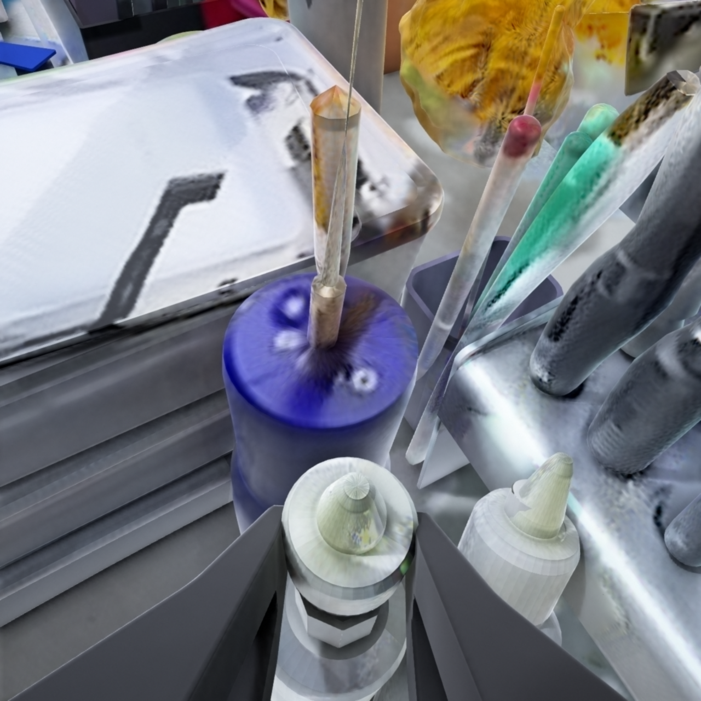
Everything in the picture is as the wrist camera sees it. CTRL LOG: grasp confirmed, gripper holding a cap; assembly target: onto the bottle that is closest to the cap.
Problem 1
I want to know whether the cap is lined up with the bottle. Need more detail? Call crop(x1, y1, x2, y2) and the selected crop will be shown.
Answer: crop(170, 400, 450, 680)
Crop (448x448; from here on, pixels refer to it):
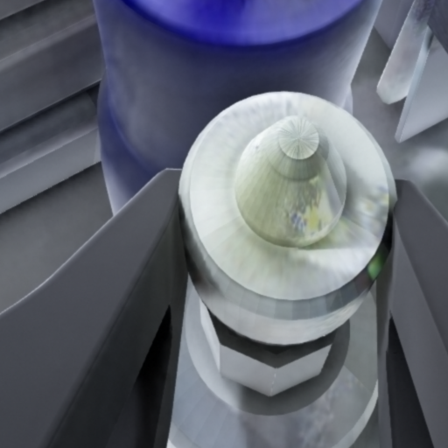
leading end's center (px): (279, 243)
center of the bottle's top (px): (275, 286)
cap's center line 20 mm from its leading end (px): (284, 195)
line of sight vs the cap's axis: 13°
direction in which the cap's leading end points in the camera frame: [-0.03, 0.51, 0.86]
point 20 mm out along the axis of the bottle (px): (284, 234)
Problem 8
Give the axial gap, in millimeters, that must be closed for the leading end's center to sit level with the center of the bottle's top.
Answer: Hard to tell when looking along the axis: about 0 to 9 mm. A side view would help.
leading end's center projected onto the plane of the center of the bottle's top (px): (277, 254)
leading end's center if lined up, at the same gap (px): (277, 276)
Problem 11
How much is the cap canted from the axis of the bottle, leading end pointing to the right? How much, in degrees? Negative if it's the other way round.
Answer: 1
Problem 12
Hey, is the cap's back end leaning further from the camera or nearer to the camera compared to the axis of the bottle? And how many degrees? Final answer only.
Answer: 4° nearer
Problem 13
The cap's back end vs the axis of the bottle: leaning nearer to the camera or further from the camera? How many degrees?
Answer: 4° nearer
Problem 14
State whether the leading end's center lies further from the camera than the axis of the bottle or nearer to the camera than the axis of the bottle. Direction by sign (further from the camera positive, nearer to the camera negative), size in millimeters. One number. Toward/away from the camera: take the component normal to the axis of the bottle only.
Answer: 4
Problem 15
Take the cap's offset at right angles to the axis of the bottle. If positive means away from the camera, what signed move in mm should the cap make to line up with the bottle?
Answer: -4 mm
